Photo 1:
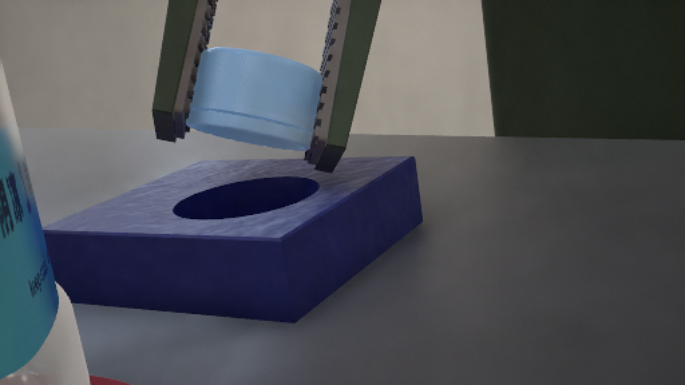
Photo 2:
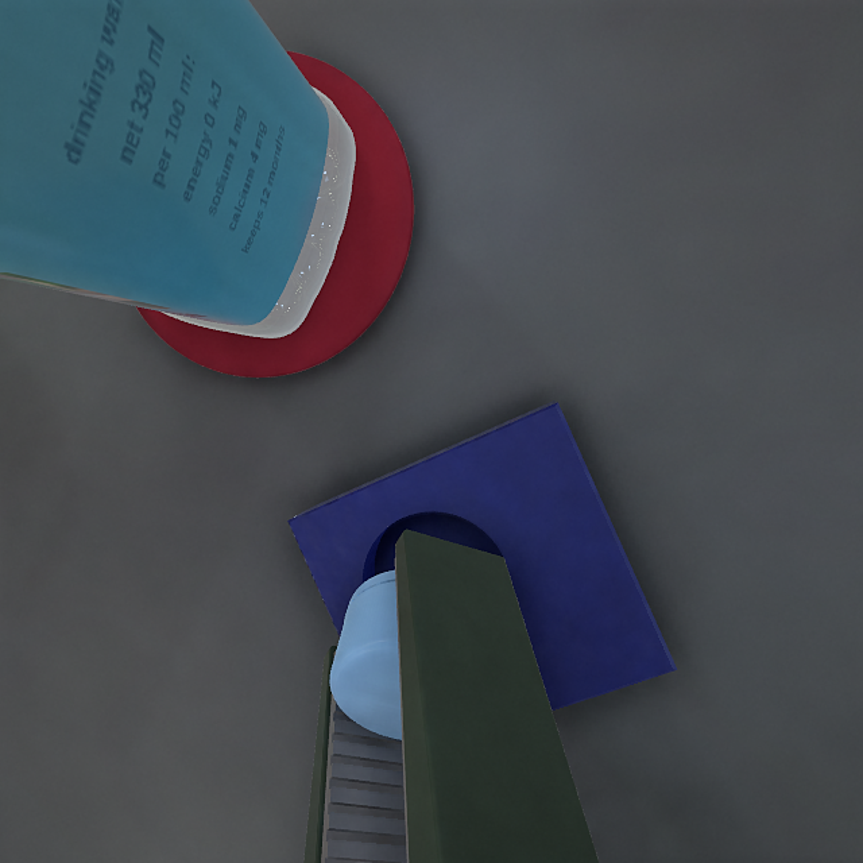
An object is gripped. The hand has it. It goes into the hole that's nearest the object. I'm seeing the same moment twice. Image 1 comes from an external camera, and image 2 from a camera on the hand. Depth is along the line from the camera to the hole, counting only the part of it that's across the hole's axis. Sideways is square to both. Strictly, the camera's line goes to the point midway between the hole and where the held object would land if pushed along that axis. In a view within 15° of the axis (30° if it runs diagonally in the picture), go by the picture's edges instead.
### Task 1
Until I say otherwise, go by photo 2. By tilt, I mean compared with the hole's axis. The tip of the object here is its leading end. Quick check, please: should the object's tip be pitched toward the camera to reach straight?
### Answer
No
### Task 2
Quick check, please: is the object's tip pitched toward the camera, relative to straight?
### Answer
Yes
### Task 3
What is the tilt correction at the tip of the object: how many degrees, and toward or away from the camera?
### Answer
23° away from the camera
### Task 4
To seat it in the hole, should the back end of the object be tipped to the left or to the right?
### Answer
left
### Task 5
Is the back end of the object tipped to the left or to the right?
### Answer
right
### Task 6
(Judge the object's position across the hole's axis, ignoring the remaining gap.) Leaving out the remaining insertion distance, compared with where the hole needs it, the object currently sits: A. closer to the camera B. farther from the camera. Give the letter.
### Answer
B
